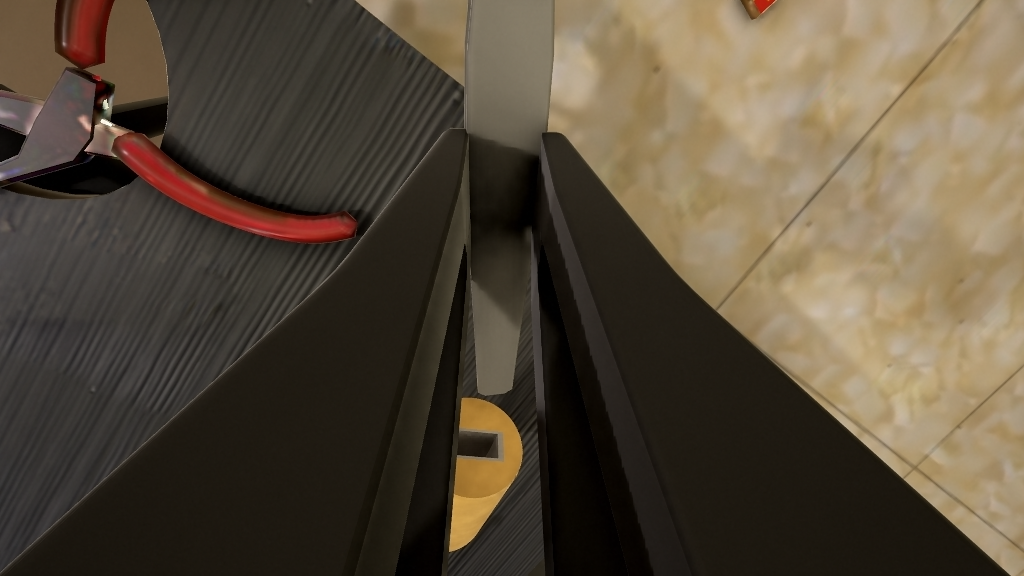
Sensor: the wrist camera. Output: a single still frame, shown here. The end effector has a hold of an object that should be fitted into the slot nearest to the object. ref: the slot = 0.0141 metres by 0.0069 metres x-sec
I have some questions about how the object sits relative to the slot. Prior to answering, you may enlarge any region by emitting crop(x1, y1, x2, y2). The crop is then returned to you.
crop(390, 240, 660, 510)
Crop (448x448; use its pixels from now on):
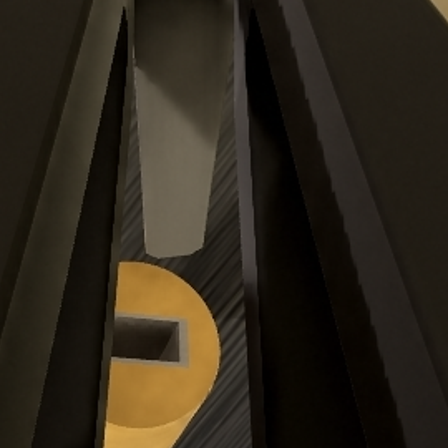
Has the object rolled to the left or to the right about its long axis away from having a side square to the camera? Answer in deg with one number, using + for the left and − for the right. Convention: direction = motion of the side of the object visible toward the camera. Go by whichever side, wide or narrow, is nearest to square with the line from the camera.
-10
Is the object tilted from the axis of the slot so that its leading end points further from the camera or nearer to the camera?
further
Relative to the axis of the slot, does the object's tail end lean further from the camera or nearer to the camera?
nearer
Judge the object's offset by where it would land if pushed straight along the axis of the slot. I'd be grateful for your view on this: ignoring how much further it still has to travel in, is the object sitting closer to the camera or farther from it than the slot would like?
farther
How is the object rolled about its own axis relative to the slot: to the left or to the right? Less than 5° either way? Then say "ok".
right
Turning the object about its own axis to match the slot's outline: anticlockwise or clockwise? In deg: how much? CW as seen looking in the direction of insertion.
clockwise, 7°
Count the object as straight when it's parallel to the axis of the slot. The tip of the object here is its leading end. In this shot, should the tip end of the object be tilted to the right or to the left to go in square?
It should be tilted to the left.
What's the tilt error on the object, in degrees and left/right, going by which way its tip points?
12° right
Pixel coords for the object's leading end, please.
[173, 250]
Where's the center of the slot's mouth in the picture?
[136, 338]
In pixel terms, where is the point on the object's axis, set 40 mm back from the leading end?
[181, 32]
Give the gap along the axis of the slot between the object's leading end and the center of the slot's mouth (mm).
23.3 mm
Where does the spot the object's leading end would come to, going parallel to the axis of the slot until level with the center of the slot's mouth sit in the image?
[138, 328]
